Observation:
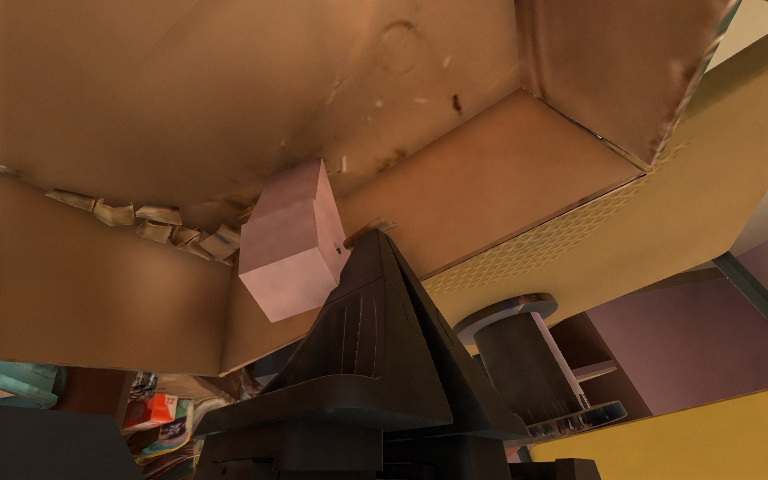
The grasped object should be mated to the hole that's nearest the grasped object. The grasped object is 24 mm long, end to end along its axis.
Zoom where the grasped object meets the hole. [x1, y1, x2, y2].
[300, 170, 410, 280]
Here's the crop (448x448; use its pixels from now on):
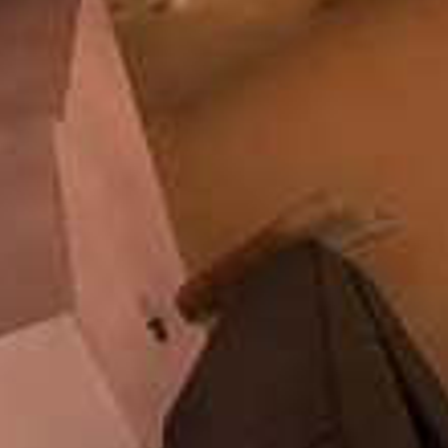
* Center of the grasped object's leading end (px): [181, 309]
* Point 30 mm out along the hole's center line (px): [441, 210]
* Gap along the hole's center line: 1.5 mm
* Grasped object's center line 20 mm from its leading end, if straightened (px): [363, 243]
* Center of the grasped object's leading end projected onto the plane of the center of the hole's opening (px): [168, 313]

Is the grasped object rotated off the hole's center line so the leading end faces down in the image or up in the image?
Down

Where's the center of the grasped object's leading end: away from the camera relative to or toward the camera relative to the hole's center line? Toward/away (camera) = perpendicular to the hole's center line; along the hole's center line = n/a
Away

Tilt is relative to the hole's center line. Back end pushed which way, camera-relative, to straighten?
Away from the camera.

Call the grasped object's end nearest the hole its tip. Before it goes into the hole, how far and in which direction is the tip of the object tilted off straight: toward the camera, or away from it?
8° away from the camera
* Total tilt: 10 degrees
